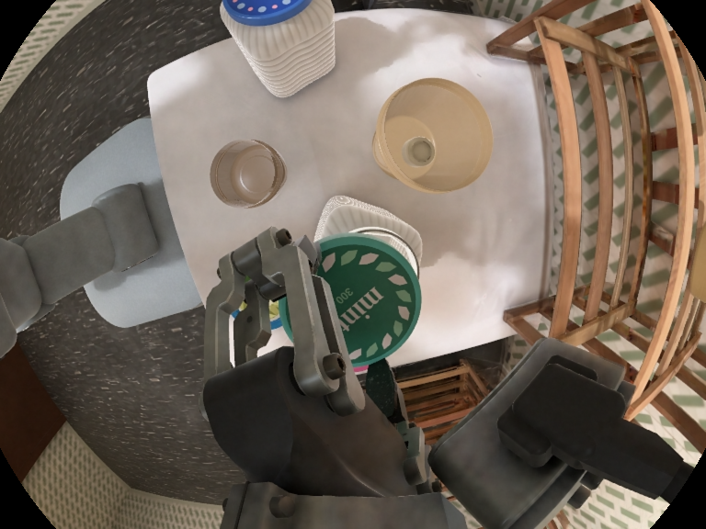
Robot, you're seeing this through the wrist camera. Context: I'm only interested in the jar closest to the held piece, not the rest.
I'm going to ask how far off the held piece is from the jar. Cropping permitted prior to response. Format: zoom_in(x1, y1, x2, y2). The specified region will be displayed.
zoom_in(160, 130, 420, 390)
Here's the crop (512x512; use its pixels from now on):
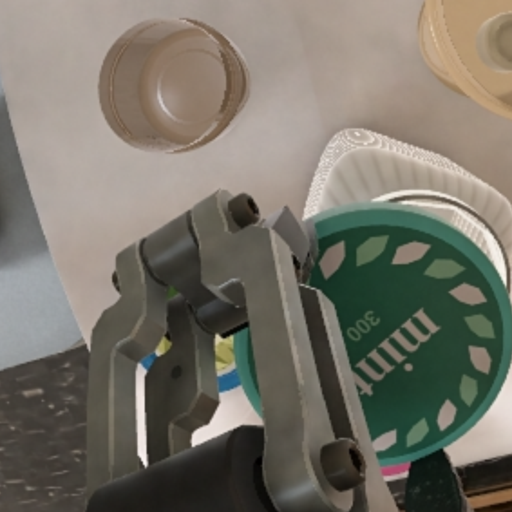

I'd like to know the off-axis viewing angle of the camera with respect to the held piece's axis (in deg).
24

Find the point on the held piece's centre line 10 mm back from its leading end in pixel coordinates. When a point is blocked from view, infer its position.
(377, 349)

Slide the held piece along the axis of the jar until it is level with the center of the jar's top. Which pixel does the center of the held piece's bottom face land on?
(364, 275)

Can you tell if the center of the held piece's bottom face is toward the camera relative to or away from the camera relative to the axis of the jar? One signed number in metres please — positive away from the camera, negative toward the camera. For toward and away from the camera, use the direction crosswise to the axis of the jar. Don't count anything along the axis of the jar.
-0.0140

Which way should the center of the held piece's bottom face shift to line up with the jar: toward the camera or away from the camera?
away

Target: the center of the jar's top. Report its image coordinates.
(417, 291)

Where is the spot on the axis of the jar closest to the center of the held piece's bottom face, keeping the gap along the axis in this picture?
(444, 355)

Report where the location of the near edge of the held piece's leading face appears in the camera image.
(332, 207)

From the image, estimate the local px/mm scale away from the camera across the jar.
2.1

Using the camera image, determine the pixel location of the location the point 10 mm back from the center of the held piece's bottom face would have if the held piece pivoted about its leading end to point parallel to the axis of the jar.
(376, 350)

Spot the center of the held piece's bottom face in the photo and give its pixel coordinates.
(374, 336)
